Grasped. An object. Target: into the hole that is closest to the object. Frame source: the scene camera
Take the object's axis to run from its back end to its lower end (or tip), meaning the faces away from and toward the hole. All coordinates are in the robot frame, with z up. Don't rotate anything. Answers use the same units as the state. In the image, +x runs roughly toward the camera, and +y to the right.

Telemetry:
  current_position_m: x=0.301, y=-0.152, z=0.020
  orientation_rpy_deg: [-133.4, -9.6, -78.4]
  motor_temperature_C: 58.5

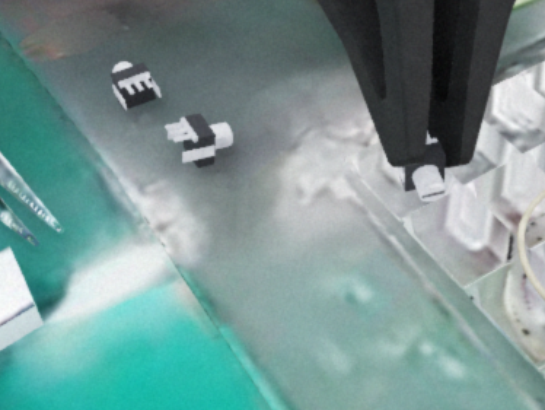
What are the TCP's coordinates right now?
x=0.301, y=-0.152, z=0.020
